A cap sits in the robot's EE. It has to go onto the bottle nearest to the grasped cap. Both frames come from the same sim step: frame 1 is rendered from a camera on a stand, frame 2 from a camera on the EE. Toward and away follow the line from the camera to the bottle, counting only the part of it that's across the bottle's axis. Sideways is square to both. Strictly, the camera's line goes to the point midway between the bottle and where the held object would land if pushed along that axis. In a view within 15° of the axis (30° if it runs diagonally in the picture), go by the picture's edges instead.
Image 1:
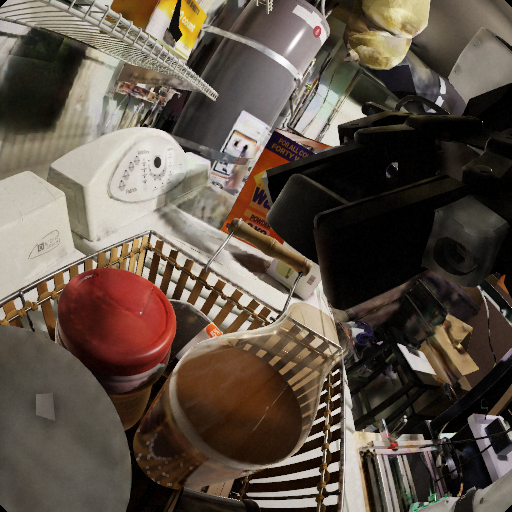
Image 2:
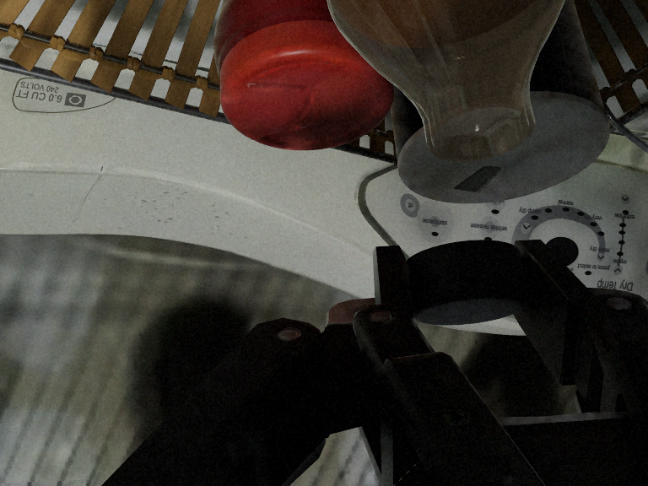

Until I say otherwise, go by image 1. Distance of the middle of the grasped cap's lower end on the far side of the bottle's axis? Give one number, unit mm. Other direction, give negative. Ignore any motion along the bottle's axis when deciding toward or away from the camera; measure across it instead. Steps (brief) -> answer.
Image 1: leading end at (314, 243), bottle at (319, 328)
Image 2: leading end at (460, 260), bottle at (480, 135)
Let g be the gap along the axis, d the offset away from image 1's camera, and s the offset to the right in image 1
s ≈ -17.1 mm
In image 1 it looks 16.1 mm out along the axis: 0.88 g + 0.47 d + 0.05 s = 16.1
In image 2 it looks 30.4 mm out along the axis: 0.86 g - 0.45 d - 0.23 s = 30.4
Solving: g = 25.1 mm, d = -10.9 mm
Answer: -10.9
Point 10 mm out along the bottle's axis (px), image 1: (337, 308)
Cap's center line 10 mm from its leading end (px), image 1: (334, 212)
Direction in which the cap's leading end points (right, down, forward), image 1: [-0.45, 0.79, 0.40]
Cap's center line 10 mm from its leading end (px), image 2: (465, 297)
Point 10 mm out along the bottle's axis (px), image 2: (486, 171)
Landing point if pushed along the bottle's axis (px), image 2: (448, 175)
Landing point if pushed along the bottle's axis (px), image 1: (268, 309)
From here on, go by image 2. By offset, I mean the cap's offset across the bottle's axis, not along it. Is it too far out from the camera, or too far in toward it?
Too far out from the camera, 17.8 mm.
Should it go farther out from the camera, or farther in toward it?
Farther in toward the camera, 17.8 mm.
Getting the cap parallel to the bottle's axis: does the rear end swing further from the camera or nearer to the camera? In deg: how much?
Nearer, 1 degree
